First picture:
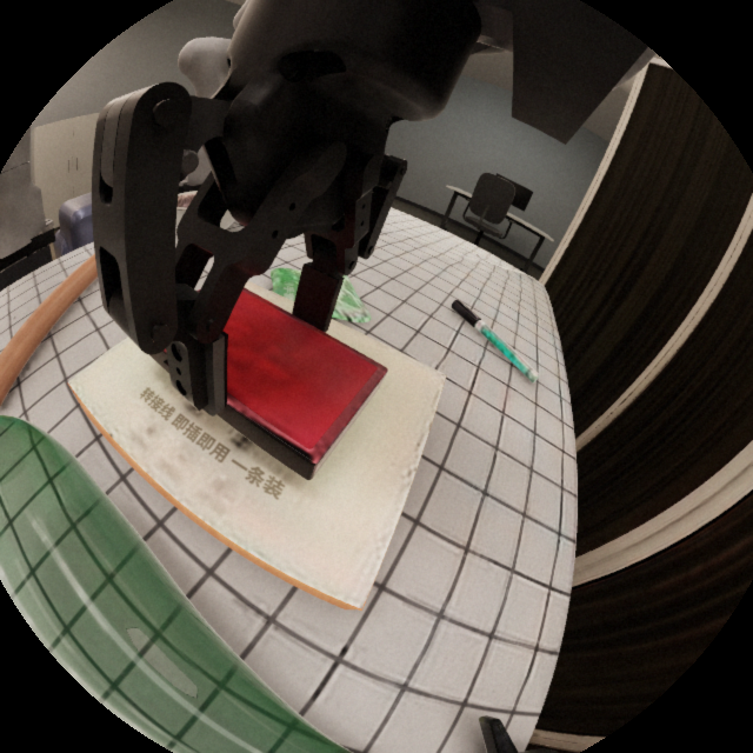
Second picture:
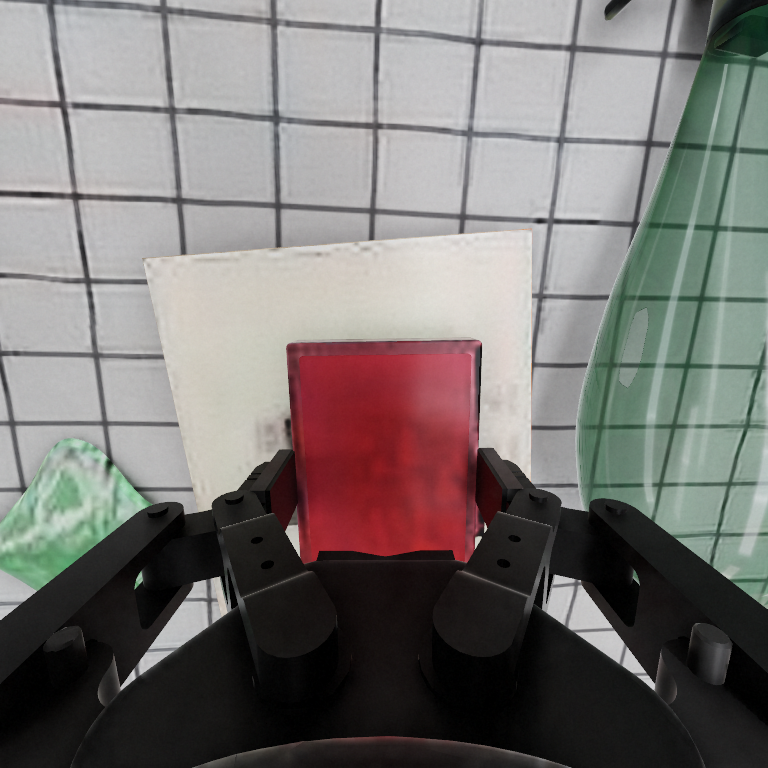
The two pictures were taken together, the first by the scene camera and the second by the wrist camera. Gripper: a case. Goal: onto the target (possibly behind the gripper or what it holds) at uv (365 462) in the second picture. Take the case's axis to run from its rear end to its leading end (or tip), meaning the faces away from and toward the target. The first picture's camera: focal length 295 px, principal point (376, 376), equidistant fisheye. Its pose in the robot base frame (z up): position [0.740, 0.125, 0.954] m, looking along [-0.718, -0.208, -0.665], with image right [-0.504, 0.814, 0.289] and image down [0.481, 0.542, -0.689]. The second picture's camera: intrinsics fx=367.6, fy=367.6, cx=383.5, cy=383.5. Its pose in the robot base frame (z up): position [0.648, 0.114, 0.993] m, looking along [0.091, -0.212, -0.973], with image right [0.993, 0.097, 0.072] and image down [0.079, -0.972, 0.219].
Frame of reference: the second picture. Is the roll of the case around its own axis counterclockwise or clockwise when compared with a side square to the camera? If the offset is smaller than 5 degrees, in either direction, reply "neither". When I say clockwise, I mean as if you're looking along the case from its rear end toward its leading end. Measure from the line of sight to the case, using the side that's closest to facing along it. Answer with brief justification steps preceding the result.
Across its leading end, its midline runs from (302, 478) to (470, 476)
Square to the camera, that would run from (302, 478) to (470, 477)
So it's rolled about 0°
=> neither
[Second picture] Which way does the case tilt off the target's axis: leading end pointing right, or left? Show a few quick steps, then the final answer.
Leading end at (386, 477)
10 mm back along its center line: (386, 488)
If it were straight, that would be at (388, 489)
The difference has a component of 1.8 px left
At about 2.45 px/mm, that's 1.8 / 2.45 = 0.7 mm
Its rear end leans asin(0.7 / 10) = 4° that way, so its leading end points right
=> Right
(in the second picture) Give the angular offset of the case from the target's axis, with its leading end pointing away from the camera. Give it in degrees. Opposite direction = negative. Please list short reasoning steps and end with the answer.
If it were straight, the case would be seen about 27° from end-on
It's seen about 26° from end-on
Its rear end leans 27 - 26 = 1° closer to the camera, so its leading end points farther from the camera
=> 1
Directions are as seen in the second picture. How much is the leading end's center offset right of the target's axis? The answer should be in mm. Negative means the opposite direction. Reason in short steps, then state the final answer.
Leading end at (386, 477), target at (365, 462)
Gap along the axis ≈ 18.9 mm
Pushed straight on, it lands at (383, 459)
Its miss has a component of 18.5 px right
Scale that way ≈ 2.06 px/mm
Offset = 18.5 / 2.06 = 9.0 mm
=> 9.0
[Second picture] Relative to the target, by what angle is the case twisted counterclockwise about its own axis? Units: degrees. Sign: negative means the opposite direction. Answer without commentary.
-4
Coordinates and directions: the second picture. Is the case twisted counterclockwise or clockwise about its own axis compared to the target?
Clockwise
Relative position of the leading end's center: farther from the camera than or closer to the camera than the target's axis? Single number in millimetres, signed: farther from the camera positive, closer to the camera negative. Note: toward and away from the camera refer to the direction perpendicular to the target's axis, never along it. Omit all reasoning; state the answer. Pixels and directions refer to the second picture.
-0.2
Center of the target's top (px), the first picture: (261, 378)
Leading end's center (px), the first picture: (251, 363)
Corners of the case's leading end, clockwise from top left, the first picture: (134, 340), (226, 296), (381, 386), (309, 484)
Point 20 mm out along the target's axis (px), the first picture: (261, 352)
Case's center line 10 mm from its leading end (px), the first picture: (253, 348)
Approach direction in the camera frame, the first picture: [-0.29, 0.69, 0.66]
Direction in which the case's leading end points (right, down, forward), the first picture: [-0.33, 0.72, 0.61]
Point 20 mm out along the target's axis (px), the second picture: (366, 482)
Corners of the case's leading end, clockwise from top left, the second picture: (293, 339), (475, 336), (465, 596), (310, 598)
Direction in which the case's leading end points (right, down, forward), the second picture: [0.00, -0.20, 0.98]
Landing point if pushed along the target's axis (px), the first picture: (252, 387)
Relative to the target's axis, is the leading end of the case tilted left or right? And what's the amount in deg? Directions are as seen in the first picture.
Left, 4 degrees
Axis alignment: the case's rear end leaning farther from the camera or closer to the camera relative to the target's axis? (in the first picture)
Farther
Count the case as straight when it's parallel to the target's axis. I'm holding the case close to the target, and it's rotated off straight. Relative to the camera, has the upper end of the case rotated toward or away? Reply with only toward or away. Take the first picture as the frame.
away
